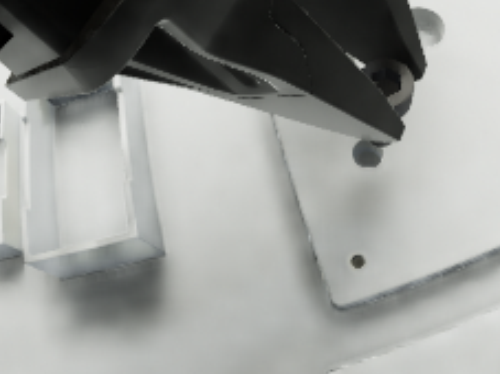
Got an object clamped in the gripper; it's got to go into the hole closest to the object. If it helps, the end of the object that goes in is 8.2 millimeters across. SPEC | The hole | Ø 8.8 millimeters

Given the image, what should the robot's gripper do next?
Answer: Move the object 3.8 mm left and 1.4 mm closer to the camera. Then push it straight in.
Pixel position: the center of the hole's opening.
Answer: (367, 153)
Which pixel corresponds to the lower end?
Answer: (382, 133)
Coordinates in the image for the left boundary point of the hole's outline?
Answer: (352, 152)
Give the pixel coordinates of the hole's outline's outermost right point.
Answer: (383, 153)
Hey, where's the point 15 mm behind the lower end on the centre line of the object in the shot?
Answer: (383, 108)
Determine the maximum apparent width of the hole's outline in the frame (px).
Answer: 31
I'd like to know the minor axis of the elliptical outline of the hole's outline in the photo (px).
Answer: 28
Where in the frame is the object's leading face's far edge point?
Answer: (382, 119)
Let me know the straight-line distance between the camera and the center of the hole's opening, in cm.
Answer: 14.4 cm
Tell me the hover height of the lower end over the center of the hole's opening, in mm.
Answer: 11.0
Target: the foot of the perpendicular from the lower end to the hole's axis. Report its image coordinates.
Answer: (367, 137)
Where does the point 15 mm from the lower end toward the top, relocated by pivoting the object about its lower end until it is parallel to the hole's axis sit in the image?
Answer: (383, 107)
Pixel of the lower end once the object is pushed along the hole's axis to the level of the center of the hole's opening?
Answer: (381, 149)
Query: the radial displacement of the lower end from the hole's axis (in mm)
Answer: 4.0
